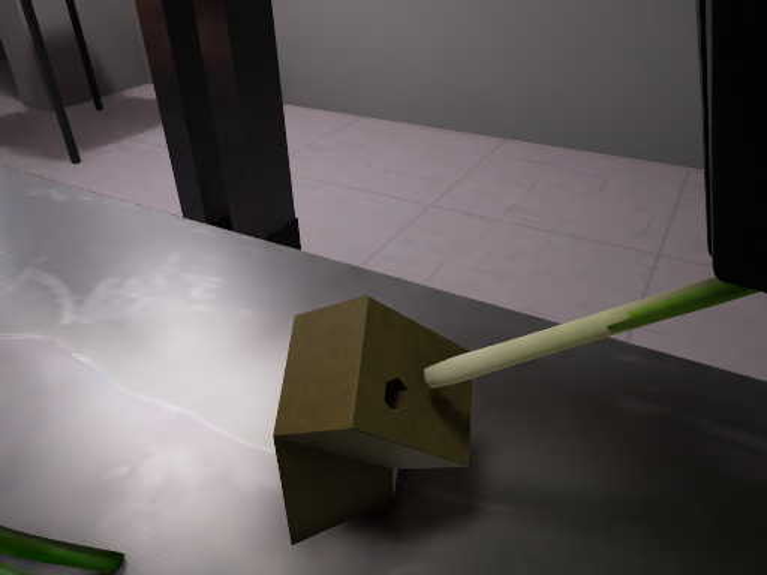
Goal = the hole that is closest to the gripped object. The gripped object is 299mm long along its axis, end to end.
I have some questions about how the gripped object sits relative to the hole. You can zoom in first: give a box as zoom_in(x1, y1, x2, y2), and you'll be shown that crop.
zoom_in(350, 280, 550, 480)
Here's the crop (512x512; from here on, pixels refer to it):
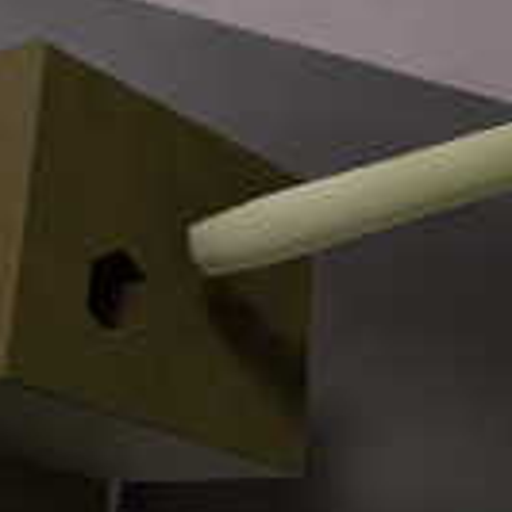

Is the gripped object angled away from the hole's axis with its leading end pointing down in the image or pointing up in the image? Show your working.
Leading end at (195, 251)
20 mm back along its center line: (378, 196)
If it were straight, that would be at (373, 225)
The difference has a component of 28.5 px up in the image
At about 11.28 px/mm, that's 28.5 / 11.28 = 2.5 mm
Its tail end leans asin(2.5 / 20) = 7° that way, so its leading end points down in the image
Final answer: down

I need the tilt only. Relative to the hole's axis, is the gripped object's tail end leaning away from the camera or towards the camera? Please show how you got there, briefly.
Leading end at (195, 251)
20 mm back along its center line: (378, 196)
If it were straight, that would be at (373, 225)
The difference has a component of 13.6 px away from the camera
At about 5.84 px/mm, that's 13.6 / 5.84 = 2.3 mm
Its tail end leans asin(2.3 / 20) = 7° that way, so its leading end points towards the camera
Final answer: away

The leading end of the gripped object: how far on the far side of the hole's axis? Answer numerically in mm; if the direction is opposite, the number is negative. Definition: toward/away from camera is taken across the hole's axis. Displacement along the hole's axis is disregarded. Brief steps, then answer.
Leading end at (195, 251), hole at (118, 293)
Gap along the axis ≈ 3.0 mm
Pushed straight in, it lands at (171, 255)
Its miss has a component of 57.9 px away from the camera
Scale that way ≈ 6.66 px/mm
Offset = 57.9 / 6.66 = 8.7 mm
Final answer: 8.7
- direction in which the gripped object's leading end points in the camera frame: [-0.79, 0.33, 0.52]
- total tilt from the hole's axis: 10°
